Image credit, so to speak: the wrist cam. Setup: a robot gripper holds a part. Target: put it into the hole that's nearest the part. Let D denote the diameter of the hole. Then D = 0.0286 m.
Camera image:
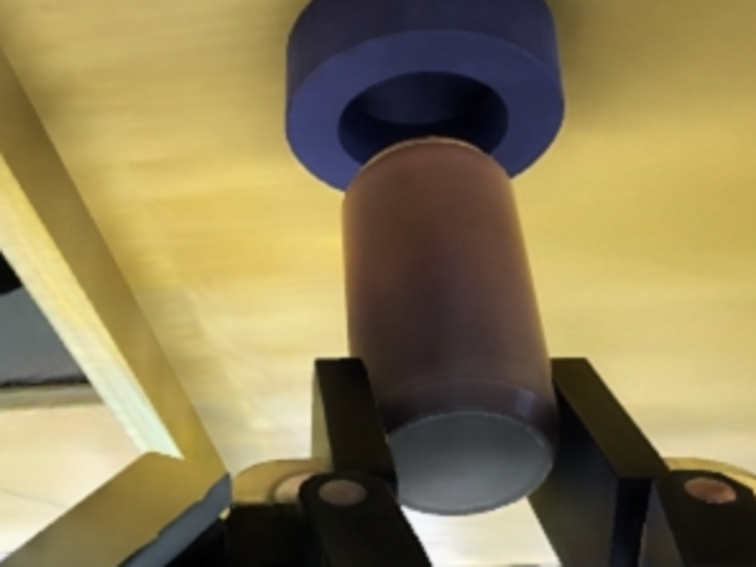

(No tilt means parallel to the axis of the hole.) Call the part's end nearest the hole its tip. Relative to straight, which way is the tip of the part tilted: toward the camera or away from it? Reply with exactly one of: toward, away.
away

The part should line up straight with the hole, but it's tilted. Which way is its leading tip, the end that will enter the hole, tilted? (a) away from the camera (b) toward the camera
a

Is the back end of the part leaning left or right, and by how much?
Right, 3°

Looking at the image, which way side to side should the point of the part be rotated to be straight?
Right

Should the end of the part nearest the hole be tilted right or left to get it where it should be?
right

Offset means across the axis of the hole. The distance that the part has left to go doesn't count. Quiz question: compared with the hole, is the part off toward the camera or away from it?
Toward it
